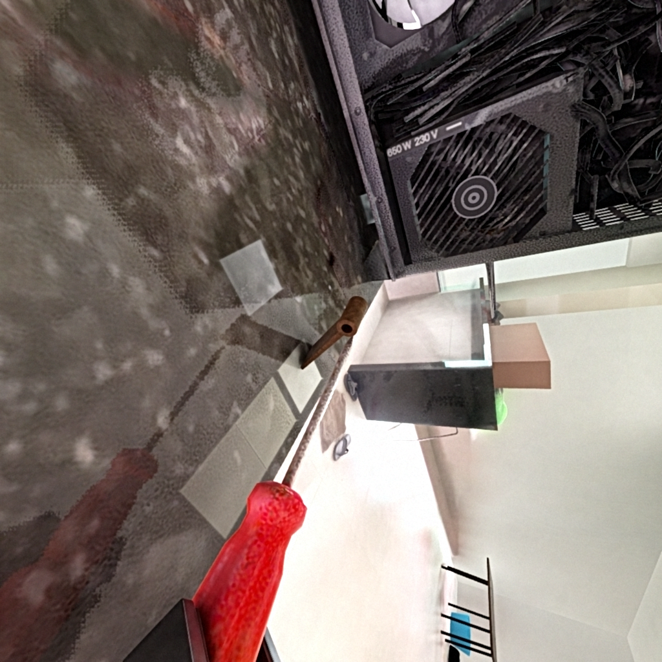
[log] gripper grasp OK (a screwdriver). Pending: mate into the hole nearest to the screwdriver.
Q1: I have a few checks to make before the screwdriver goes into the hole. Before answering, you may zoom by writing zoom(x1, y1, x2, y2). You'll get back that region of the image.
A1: zoom(310, 310, 410, 410)
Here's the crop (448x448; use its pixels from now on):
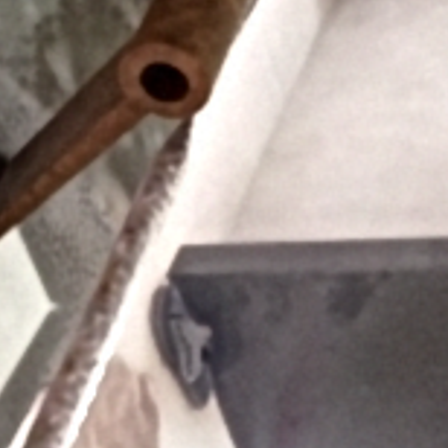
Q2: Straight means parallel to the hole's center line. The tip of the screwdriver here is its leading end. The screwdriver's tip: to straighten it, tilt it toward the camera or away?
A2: Away, by 4°.
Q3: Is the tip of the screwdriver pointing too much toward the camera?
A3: Yes
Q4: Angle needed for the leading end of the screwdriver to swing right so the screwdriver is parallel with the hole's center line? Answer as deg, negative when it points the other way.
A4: 0
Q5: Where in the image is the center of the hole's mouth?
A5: x=164, y=82
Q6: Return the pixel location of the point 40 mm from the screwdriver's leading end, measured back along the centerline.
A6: x=83, y=358
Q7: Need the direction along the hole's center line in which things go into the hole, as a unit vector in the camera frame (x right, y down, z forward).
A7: [0.33, -0.64, 0.69]
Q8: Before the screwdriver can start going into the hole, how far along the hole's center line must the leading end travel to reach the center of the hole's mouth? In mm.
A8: 4 mm
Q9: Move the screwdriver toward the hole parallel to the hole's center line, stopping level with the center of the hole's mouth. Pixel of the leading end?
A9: x=199, y=96
